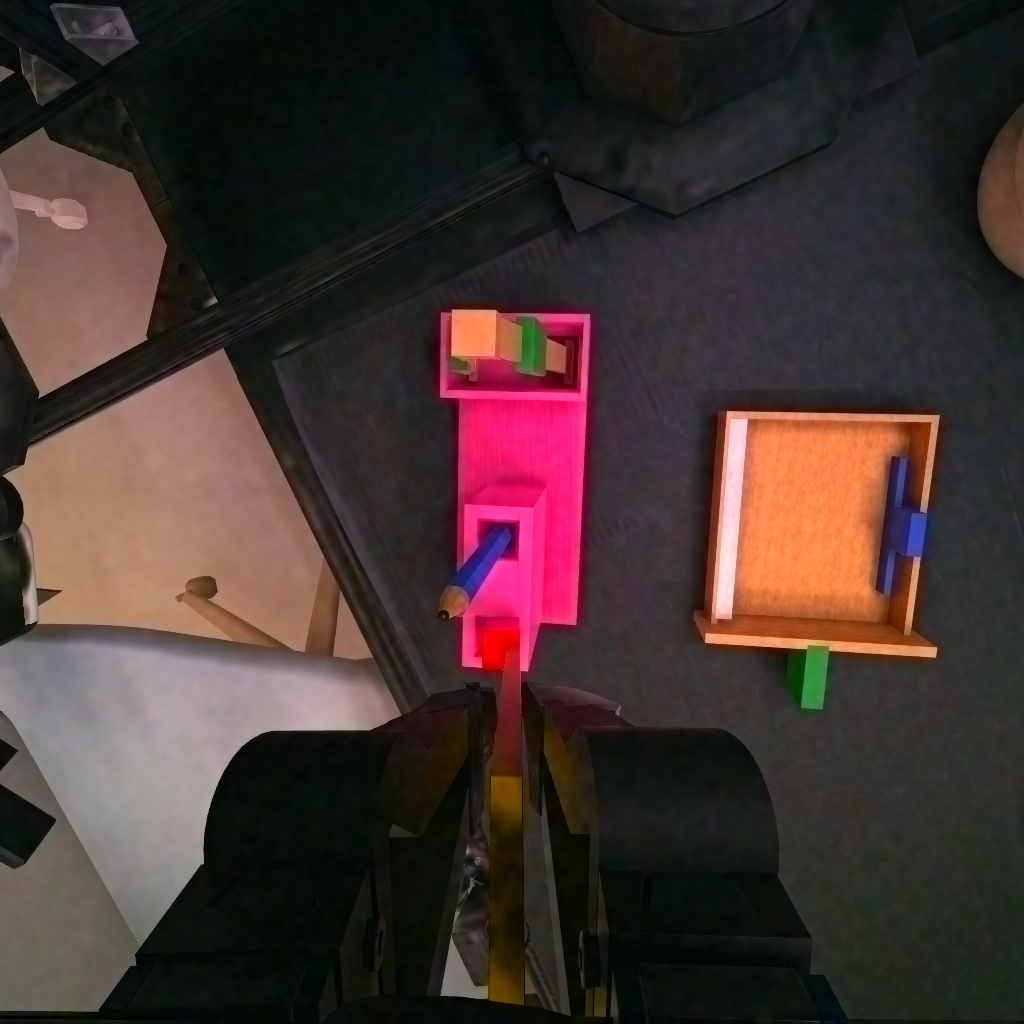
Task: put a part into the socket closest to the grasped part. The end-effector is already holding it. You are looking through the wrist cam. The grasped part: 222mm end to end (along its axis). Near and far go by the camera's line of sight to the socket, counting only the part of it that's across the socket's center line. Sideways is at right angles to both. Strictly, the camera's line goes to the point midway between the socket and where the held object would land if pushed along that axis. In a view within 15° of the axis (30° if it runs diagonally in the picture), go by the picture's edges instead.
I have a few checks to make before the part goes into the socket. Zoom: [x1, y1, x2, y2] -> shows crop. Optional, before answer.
[440, 560, 600, 720]
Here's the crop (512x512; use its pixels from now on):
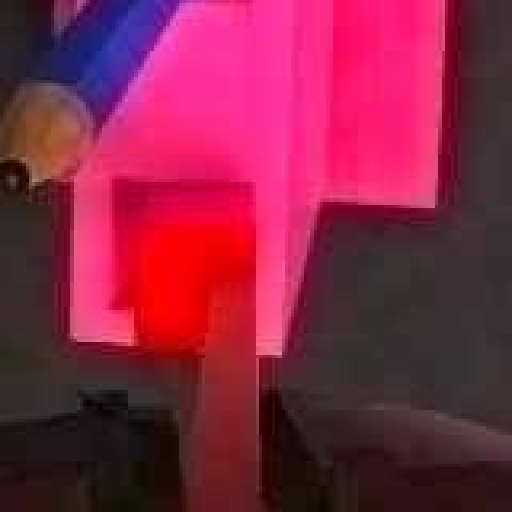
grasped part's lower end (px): (206, 232)
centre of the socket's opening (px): (177, 247)
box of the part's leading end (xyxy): [157, 182, 255, 282]
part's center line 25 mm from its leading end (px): (202, 252)
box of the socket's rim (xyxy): [107, 175, 249, 318]
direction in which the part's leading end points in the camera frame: [0.01, 0.08, 1.00]
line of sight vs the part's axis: 7°
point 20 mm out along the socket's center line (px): (156, 296)
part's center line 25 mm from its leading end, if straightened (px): (181, 295)
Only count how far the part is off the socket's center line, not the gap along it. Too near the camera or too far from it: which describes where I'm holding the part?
Too near the camera.
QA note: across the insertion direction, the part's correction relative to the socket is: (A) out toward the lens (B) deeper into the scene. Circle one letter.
B
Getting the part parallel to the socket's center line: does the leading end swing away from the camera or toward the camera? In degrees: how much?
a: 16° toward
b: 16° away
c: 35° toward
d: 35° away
a
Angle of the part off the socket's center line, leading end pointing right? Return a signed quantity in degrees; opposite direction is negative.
-1
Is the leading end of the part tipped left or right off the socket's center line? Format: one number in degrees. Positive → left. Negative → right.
1
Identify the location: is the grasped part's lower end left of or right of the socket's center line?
right
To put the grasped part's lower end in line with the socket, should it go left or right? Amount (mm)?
3.2 mm left
